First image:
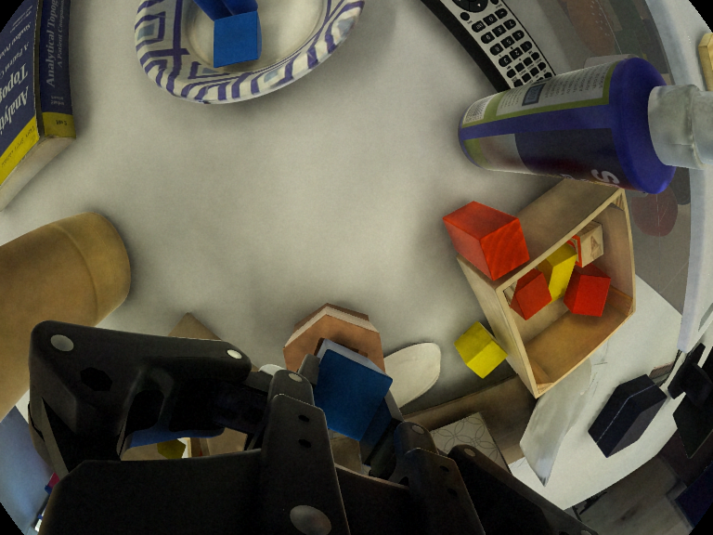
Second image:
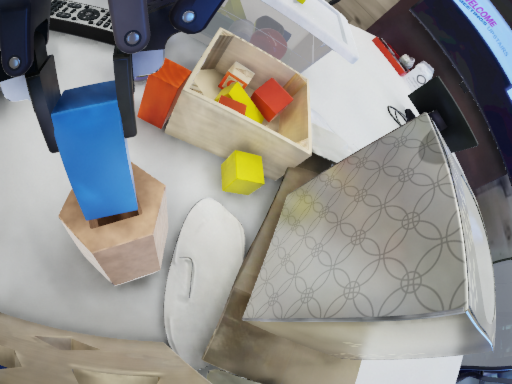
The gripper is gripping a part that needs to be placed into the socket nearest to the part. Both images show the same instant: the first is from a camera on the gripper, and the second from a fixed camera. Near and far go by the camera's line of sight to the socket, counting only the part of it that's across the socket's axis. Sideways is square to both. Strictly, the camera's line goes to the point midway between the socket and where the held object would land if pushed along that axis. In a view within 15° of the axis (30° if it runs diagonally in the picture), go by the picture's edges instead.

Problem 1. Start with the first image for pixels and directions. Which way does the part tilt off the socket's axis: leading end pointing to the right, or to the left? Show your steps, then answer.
Leading end at (336,370)
50 mm back along its center line: (343,390)
If it were straight, that would be at (339,405)
The difference has a component of 5.0 px to the right
At about 2.35 px/mm, that's 5.0 / 2.35 = 2.1 mm
Its tail end leans asin(2.1 / 50) = 2° that way, so its leading end points to the left
So: left

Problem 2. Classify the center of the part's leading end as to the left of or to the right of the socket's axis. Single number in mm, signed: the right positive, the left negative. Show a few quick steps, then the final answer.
Leading end at (336,370), socket at (335,368)
Gap along the axis ≈ 2.6 mm
Pushed straight in, it lands at (336,369)
Its miss has a component of 0.5 px to the right
Scale that way ≈ 1.67 px/mm
Offset = 0.5 / 1.67 = 0.3 mm
So: +0.3

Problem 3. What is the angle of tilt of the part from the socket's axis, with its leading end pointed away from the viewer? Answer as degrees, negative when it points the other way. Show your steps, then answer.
If it were straight, the part would be seen about 18° from end-on
It's seen about 10° from end-on
Its tail end leans 18 - 10 = 8° toward the viewer, so its leading end points away from the viewer
So: +8

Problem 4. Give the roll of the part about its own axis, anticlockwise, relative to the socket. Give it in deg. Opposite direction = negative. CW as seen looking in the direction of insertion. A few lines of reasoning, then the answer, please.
Across its leading end, its midline runs from (314,359) to (358,381)
Matched to the socket, that would run from (312,362) to (359,378)
So it's rolled about 7° clockwise
So: -7

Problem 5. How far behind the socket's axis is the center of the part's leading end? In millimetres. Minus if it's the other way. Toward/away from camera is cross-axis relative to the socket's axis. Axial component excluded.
+0.4

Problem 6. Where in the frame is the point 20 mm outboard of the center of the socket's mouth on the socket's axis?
(336,379)

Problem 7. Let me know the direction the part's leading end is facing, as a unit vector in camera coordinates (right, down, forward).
[-0.12, 0.18, 0.98]

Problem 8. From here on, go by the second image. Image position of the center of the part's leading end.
(111,197)

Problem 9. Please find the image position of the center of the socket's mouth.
(111,199)

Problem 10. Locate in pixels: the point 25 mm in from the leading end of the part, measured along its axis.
(100,160)

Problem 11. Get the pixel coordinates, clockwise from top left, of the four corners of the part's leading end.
(88,185), (133,175), (138,210), (85,221)

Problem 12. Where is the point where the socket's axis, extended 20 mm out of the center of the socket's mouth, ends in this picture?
(103,175)

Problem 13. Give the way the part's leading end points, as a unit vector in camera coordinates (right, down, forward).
[-0.15, 0.74, 0.66]

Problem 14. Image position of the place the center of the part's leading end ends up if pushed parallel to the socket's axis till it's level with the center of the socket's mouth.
(111,200)

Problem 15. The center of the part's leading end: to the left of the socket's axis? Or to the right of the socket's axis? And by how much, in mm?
0.4 mm right
